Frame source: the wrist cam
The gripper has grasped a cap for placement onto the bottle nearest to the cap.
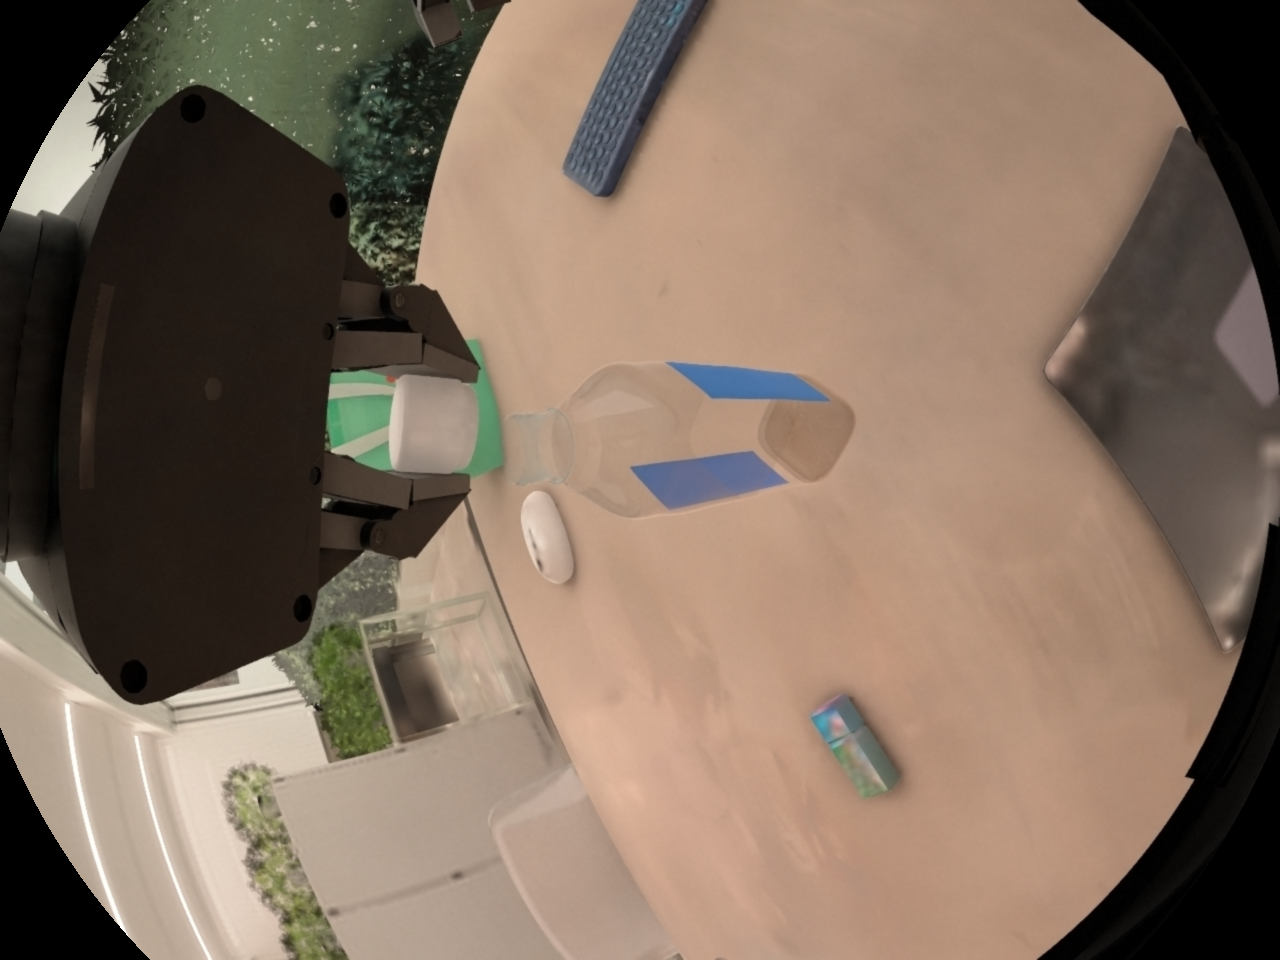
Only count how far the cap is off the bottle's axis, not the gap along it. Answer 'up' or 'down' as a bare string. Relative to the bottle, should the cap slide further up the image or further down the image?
down
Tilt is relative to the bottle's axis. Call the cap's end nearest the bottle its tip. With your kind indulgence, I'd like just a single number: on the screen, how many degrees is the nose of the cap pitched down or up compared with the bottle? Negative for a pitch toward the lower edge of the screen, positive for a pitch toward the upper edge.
-8°
